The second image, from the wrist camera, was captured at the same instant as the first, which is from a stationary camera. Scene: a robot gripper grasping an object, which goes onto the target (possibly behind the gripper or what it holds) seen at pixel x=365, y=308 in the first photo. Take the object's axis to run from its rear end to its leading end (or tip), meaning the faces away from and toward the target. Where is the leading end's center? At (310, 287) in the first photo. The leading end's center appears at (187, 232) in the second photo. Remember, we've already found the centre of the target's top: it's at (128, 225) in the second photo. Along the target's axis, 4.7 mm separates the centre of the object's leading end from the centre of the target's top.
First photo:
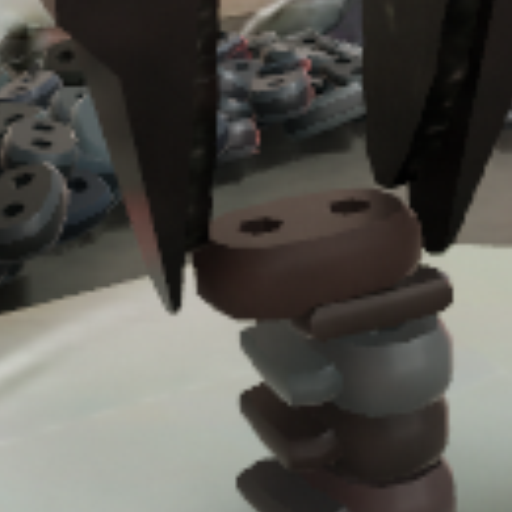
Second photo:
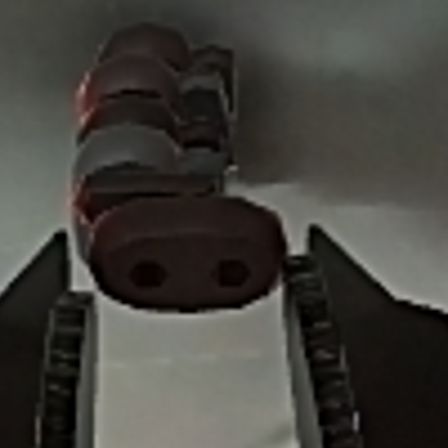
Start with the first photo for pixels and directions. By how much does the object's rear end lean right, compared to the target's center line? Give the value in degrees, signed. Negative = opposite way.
-1
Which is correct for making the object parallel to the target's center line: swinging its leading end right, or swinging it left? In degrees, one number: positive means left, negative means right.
1
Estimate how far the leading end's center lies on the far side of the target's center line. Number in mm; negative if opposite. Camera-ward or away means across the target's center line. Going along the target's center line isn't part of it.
-5.1
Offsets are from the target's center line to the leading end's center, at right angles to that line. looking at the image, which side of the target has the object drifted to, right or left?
left
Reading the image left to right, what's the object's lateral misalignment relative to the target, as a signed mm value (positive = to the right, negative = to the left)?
-5.1 mm
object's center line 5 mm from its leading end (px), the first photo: (306, 238)
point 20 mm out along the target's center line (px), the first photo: (352, 114)
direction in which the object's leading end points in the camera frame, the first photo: [0.07, 0.96, 0.28]
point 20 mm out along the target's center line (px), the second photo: (127, 344)
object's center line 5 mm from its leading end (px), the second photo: (188, 261)
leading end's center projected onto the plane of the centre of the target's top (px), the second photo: (186, 206)
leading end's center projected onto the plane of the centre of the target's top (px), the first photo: (314, 332)
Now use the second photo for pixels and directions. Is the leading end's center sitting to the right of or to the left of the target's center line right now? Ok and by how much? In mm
6.6 mm right
